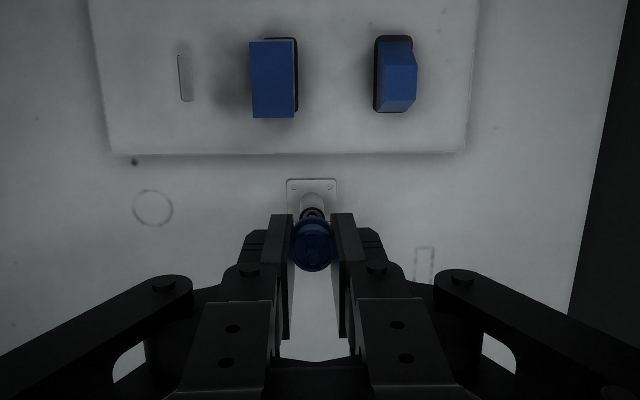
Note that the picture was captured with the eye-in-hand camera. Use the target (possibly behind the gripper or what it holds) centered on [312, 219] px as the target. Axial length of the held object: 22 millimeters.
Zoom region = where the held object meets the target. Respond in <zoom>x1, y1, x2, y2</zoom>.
<zoom>250, 160, 370, 280</zoom>
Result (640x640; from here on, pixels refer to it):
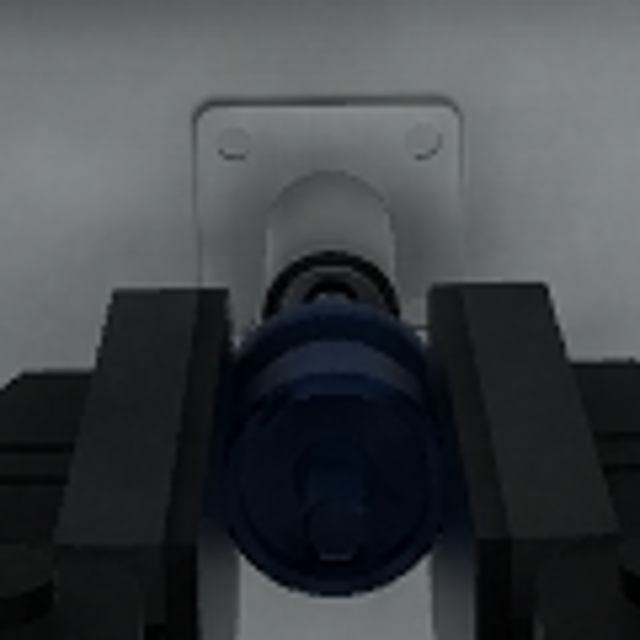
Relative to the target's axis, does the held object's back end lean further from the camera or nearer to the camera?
nearer
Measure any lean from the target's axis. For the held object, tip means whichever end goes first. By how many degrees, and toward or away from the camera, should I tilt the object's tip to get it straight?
8.0 degrees, toward the camera.
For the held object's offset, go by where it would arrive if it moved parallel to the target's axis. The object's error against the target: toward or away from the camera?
Away
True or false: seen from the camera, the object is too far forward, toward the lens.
False
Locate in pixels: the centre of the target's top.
(331, 318)
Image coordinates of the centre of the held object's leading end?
(332, 410)
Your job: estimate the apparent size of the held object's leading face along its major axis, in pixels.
234
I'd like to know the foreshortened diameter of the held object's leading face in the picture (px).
223
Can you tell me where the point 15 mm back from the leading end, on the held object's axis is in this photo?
(333, 486)
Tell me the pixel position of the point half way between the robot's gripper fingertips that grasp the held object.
(333, 487)
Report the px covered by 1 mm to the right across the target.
16.3
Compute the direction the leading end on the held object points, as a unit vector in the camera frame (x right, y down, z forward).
[-0.02, -0.21, 0.98]
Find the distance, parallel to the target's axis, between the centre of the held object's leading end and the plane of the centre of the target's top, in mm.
2 mm
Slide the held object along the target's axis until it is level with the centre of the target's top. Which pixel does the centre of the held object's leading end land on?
(332, 398)
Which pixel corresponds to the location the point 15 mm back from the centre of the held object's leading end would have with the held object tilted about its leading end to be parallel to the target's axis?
(335, 521)
